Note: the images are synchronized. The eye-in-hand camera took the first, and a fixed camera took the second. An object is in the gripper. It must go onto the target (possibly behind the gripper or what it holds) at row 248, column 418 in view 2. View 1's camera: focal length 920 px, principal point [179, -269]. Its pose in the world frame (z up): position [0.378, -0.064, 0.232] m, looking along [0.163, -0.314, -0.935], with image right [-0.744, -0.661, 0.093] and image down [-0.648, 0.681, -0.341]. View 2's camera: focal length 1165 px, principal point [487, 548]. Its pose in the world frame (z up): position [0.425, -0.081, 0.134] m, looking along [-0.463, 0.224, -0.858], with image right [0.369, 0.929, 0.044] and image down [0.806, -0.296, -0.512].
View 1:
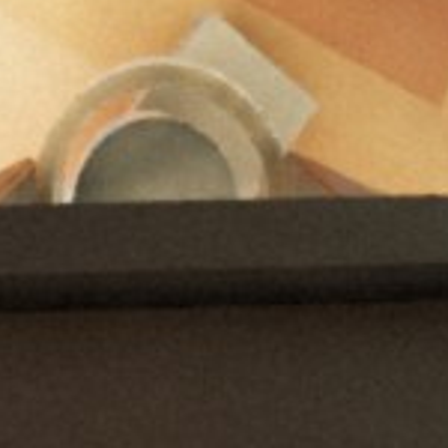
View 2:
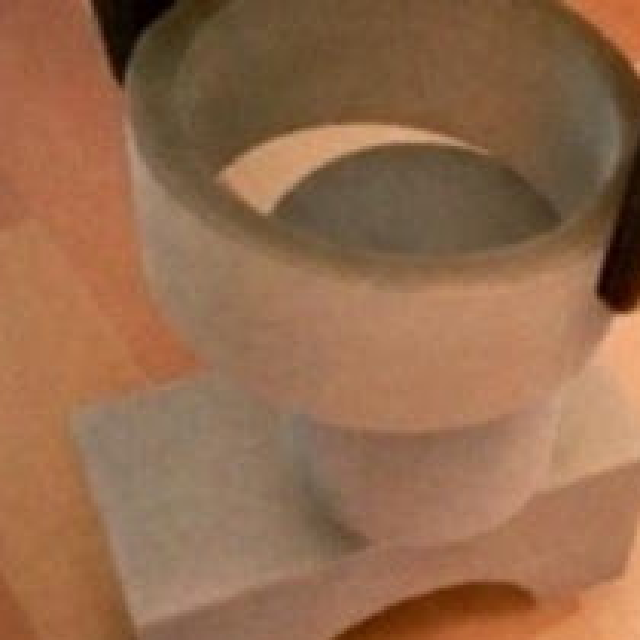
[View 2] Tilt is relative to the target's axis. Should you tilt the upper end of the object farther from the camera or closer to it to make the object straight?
closer
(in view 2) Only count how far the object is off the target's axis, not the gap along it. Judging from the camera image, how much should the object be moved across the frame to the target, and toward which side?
2.7 mm toward the right
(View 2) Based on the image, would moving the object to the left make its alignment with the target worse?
Yes
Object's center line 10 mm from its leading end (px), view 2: [397, 153]
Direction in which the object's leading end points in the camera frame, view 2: [-0.15, 0.54, 0.83]
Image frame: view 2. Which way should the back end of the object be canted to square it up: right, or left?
It should be canted left.
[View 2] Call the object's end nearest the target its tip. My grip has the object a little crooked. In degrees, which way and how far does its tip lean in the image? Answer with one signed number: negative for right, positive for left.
6.0°
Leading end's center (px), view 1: [161, 182]
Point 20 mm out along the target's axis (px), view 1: [165, 228]
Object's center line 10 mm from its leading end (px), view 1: [161, 195]
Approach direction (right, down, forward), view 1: [-0.09, 0.34, 0.94]
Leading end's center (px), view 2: [387, 250]
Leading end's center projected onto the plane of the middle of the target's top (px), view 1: [159, 179]
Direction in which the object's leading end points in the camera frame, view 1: [-0.02, 0.26, 0.96]
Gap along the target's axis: 3.4 mm
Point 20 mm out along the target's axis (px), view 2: [416, 52]
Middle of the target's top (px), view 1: [156, 208]
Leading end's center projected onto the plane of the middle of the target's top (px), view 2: [388, 278]
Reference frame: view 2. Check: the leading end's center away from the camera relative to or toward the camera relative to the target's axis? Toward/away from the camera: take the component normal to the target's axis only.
Toward
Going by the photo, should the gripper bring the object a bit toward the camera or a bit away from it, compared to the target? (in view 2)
A bit away from the camera, 3.6 mm.
